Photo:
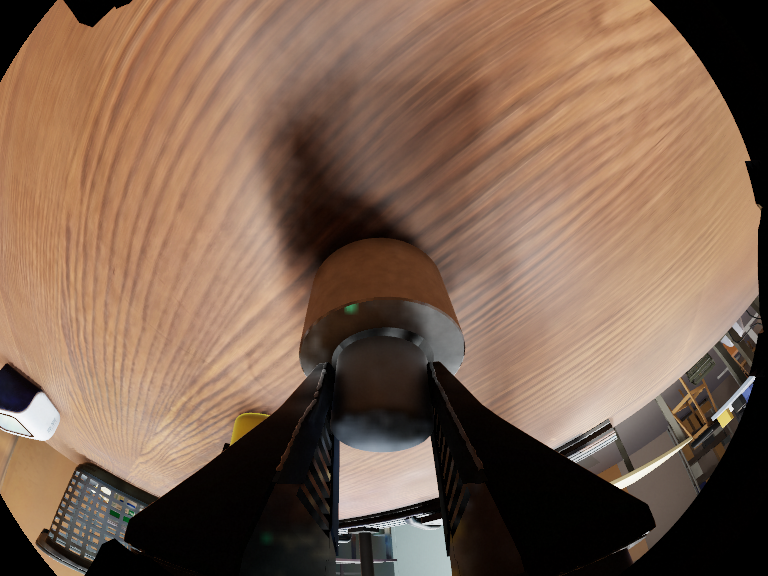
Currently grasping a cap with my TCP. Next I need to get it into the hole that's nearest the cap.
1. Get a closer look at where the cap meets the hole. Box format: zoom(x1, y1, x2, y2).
zoom(260, 280, 440, 460)
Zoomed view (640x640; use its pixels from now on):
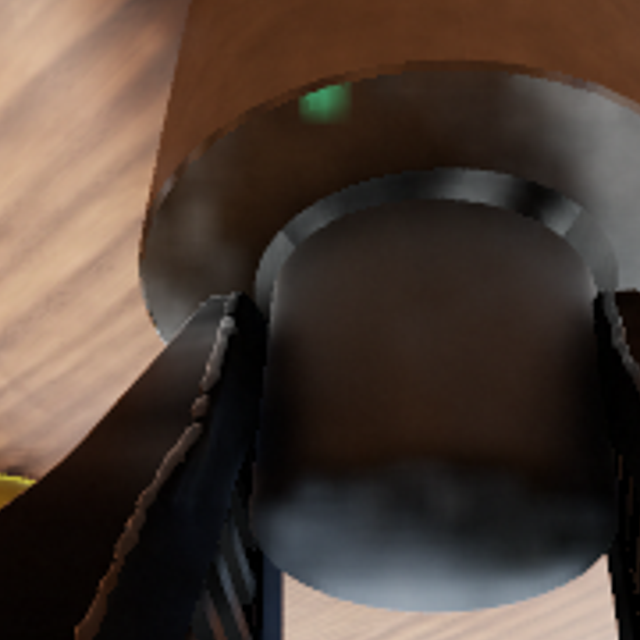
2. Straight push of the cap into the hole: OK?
No. Tilt the cap's rear end 3° right, pivoting on its leading end. Then push it straight in.
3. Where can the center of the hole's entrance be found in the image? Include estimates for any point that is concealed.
[437, 299]
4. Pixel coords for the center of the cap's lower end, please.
[434, 312]
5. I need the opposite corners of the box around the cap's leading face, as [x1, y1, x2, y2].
[273, 199, 596, 402]
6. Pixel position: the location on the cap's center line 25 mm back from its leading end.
[435, 535]
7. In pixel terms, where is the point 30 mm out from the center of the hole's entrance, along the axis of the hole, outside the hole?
[459, 569]
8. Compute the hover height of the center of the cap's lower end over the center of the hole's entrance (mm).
1.9 mm
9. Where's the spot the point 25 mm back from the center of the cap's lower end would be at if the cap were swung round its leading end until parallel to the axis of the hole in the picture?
[451, 536]
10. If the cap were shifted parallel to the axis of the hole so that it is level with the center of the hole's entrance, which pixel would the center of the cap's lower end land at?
[433, 298]
